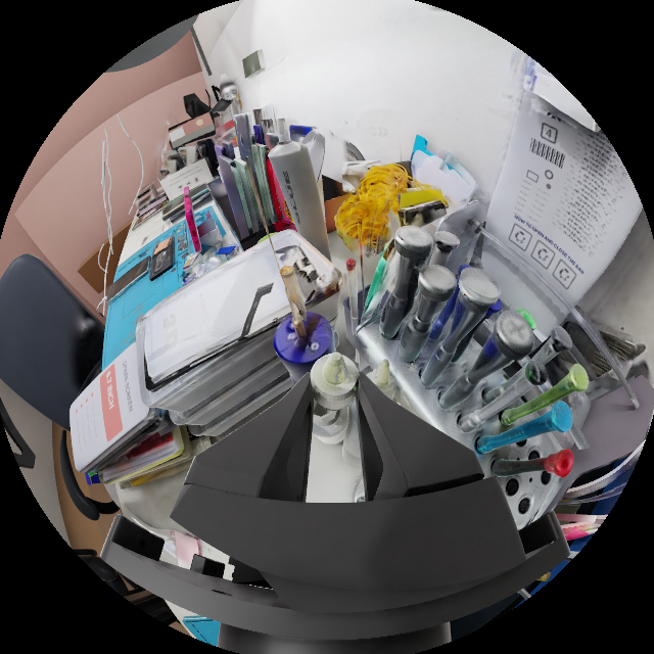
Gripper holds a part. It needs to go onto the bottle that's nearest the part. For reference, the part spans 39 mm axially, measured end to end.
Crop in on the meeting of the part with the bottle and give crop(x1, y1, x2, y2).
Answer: crop(270, 340, 390, 460)
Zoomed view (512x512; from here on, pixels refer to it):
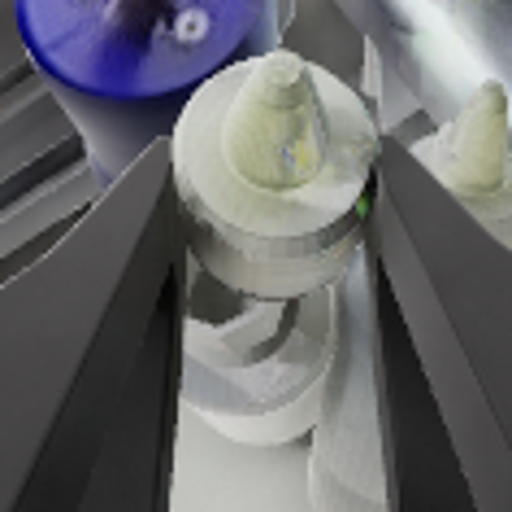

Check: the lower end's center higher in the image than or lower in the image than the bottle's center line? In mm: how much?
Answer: higher, 1.8 mm

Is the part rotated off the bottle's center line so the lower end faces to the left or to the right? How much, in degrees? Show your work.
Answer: Lower end at (271, 214)
30 mm back along its center line: (273, 108)
If it were straight, that would be at (240, 125)
The difference has a component of 32.2 px to the right
At about 10.36 px/mm, that's 32.2 / 10.36 = 3.1 mm
Its rear end leans asin(3.1 / 30) = 6° that way, so its lower end points to the left
Final answer: left, 6°
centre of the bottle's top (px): (214, 277)
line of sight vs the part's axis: 20°
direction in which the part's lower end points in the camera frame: [0.02, 0.58, 0.81]
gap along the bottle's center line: 25.3 mm
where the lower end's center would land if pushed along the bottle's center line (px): (288, 262)
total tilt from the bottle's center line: 7°
